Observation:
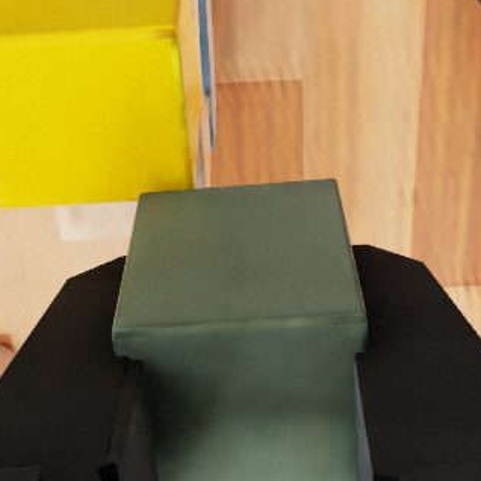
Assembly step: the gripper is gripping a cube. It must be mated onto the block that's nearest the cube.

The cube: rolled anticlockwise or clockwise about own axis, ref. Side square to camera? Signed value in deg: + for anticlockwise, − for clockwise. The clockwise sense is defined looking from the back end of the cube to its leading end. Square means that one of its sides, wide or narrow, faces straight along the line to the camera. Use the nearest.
4

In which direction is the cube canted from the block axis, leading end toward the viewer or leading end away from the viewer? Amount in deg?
away, 5 degrees

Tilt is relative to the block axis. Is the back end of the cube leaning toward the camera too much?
Yes
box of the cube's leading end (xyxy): [138, 175, 345, 357]

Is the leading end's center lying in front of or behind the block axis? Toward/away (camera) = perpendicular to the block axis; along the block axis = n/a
in front
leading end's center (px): (245, 270)

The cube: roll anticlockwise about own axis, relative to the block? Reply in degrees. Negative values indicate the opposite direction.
2

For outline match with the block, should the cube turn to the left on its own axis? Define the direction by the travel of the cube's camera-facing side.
no
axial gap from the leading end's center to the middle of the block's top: 31.9 mm
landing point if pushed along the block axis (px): (241, 146)
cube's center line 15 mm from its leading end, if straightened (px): (249, 352)
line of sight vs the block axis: 37 degrees
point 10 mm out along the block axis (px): (120, 209)
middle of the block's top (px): (126, 174)
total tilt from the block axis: 6 degrees
